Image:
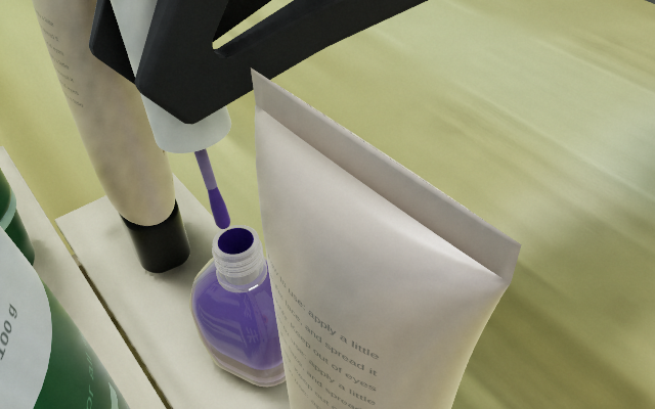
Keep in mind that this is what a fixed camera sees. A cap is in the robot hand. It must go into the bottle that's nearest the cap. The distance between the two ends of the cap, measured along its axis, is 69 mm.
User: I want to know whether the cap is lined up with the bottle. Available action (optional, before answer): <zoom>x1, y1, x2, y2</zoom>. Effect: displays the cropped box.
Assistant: <zoom>150, 130, 310, 290</zoom>
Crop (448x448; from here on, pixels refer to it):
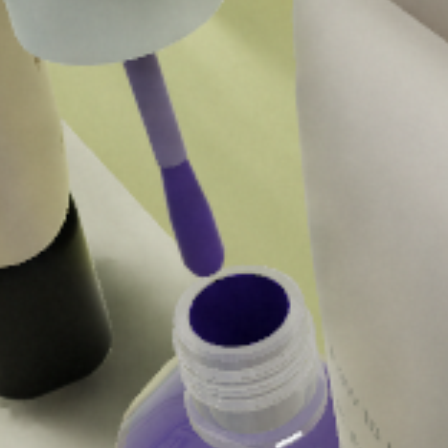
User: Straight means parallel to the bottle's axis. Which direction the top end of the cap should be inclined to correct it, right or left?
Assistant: It should be inclined to the right.
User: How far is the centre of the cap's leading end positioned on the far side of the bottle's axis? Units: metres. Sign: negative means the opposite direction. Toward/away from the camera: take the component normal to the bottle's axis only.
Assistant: 0.0021
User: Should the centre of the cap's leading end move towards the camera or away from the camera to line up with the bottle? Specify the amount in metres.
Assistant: towards, 0.0021 m
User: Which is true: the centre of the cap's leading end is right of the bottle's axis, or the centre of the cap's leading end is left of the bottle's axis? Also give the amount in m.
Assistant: left, 0.0019 m
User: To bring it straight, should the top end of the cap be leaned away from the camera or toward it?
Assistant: Lean it 8 degrees toward the camera.
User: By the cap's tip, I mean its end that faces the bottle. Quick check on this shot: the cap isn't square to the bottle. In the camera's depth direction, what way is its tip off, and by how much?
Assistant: Toward the camera, 8°
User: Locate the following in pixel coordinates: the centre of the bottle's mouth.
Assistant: x=238, y=308
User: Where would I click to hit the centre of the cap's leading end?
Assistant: x=207, y=267
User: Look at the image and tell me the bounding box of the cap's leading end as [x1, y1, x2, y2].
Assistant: [186, 253, 229, 281]
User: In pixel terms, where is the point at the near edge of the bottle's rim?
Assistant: x=246, y=344
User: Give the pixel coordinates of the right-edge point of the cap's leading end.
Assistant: x=229, y=261
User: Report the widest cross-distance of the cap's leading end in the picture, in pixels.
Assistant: 44 px
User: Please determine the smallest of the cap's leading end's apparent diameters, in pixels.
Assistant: 26 px
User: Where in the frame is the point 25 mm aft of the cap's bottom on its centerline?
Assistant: x=132, y=35
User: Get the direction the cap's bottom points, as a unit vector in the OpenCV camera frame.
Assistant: [0.14, 0.78, 0.61]
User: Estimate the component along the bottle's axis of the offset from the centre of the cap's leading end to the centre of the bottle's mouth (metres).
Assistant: 0.0040 m
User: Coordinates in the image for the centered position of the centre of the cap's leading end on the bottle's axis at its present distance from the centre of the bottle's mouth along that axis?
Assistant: x=232, y=278
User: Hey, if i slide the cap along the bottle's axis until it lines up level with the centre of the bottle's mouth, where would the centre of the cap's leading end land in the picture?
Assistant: x=214, y=297
